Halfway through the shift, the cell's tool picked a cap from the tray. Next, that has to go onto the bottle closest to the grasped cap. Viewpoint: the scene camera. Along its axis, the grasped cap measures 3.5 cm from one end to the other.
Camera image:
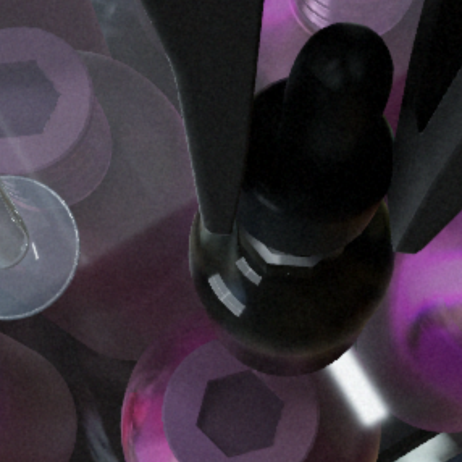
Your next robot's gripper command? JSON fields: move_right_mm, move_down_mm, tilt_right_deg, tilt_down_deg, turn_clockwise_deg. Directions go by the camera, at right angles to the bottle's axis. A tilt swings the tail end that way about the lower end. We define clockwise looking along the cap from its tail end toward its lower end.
{"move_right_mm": -0.7, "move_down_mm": 2.2, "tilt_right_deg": -8, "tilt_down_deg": 10, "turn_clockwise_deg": 0}
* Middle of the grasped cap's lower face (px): (300, 185)
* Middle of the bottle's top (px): (295, 211)
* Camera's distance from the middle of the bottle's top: 16.1 cm
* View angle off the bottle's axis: 14 degrees
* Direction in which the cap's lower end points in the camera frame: [-0.08, 0.25, 0.97]
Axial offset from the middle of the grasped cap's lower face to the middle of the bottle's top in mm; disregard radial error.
Can't tell exactly when looking along the axis: about 2 to 19 mm. A look from the side would settle it.
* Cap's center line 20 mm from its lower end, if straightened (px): (305, 141)
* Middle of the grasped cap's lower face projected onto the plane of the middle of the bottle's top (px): (299, 197)
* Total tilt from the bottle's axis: 12 degrees
